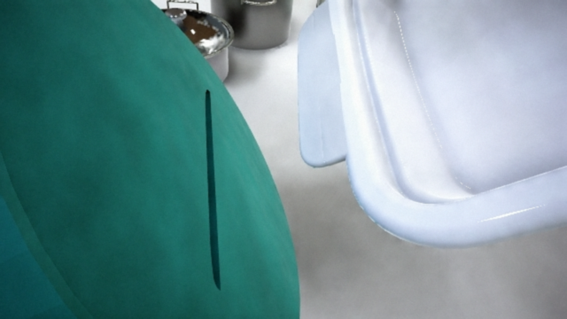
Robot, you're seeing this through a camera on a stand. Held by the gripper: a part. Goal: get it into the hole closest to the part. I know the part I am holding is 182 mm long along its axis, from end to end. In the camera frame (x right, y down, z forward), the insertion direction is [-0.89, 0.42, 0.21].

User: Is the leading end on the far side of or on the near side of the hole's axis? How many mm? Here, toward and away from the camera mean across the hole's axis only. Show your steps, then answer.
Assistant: Leading end at (298, 88), hole at (210, 162)
Gap along the axis ≈ 33.3 mm
Pushed straight in, it lands at (191, 143)
Its miss has a component of 8.2 px to the near side
Scale that way ≈ 1.42 px/mm
Offset = 8.2 / 1.42 = 5.8 mm
Answer: Near side, 5.8 mm

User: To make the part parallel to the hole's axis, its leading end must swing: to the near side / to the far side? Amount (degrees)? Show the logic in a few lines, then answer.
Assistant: If it were straight, the part would be seen about 86° from end-on
It's seen about 67° from end-on
Its back end leans 86 - 67 = 19° to the near side, so its leading end points to the far side
Answer: Near side, 19°
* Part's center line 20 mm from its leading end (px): (367, 45)
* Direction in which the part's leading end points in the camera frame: [-0.76, 0.39, 0.51]
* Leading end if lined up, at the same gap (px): (311, 112)
